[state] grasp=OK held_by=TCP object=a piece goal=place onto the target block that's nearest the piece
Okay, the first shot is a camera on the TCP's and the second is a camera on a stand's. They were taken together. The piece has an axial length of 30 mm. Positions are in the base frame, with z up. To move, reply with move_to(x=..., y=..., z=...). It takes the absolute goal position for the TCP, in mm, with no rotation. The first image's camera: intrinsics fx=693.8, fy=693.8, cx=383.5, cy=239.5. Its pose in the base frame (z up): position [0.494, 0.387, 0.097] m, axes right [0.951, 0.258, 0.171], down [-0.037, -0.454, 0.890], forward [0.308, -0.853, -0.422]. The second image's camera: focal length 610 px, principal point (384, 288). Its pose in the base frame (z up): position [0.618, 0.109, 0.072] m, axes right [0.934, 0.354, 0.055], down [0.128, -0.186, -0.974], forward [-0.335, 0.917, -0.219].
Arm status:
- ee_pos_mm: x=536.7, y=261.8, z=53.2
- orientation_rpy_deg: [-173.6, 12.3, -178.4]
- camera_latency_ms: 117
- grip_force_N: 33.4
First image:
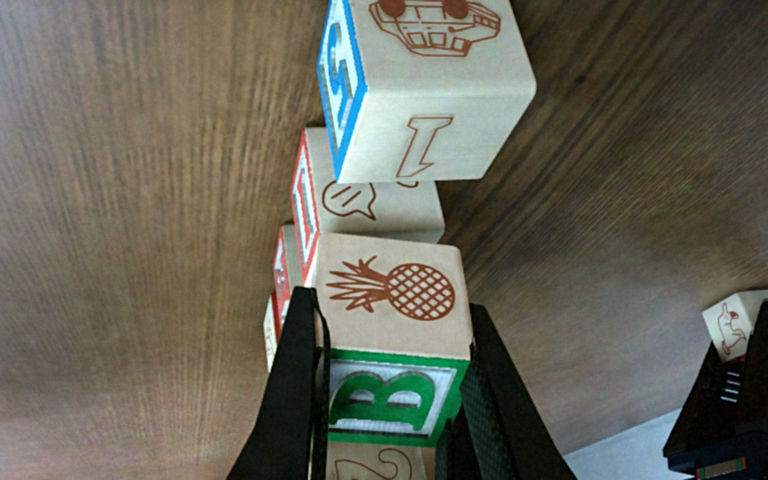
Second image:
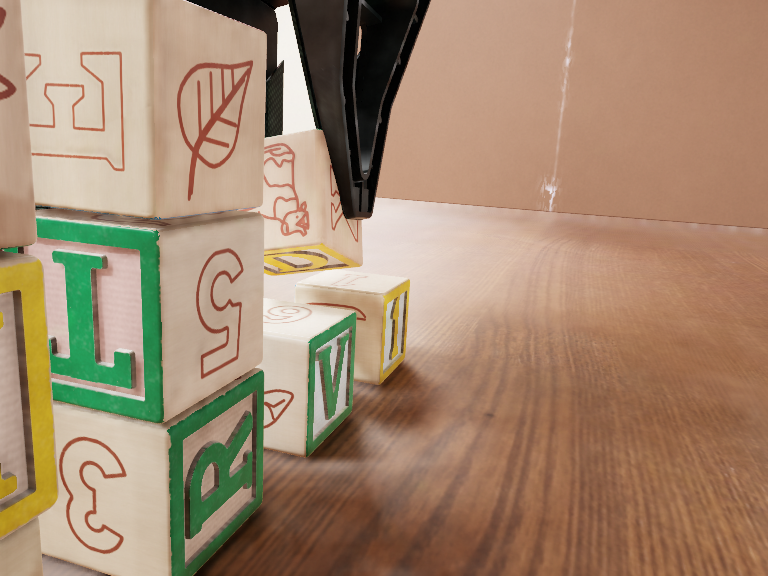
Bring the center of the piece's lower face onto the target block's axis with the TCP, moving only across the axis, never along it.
move_to(x=539.9, y=250.1, z=53.2)
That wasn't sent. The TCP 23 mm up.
move_to(x=536.7, y=261.8, z=76.2)
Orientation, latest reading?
[-173.6, 12.3, -178.4]
